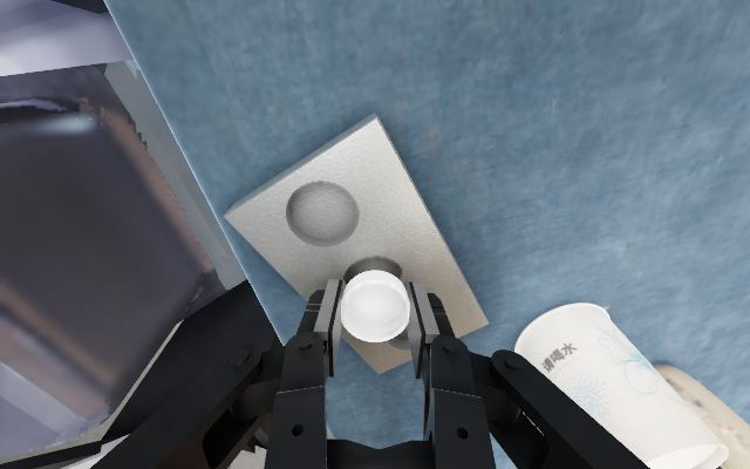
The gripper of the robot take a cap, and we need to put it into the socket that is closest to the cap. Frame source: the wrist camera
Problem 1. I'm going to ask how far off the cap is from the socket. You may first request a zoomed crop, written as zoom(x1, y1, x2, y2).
zoom(300, 230, 420, 350)
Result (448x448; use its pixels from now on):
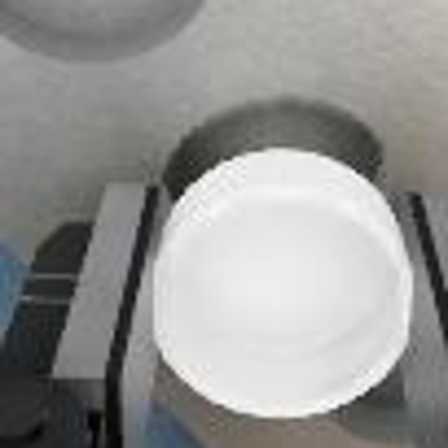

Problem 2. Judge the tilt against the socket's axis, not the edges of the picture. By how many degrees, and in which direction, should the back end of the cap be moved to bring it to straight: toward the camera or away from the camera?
11.4°, away from the camera

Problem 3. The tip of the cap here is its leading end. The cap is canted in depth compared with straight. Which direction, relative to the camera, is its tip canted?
Away from the camera

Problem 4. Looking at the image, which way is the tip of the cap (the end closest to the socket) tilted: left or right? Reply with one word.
right

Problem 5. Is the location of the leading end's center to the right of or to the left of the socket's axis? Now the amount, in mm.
left, 0.5 mm
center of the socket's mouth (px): x=276, y=193
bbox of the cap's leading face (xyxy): [165, 146, 396, 347]
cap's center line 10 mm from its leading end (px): x=282, y=292
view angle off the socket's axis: 38.7 degrees
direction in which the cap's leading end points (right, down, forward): [-0.01, -0.30, 0.95]
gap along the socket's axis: 12.2 mm
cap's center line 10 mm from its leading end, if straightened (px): x=289, y=304
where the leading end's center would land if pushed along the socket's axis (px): x=273, y=193
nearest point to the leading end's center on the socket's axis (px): x=285, y=250
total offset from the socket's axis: 0.5 mm
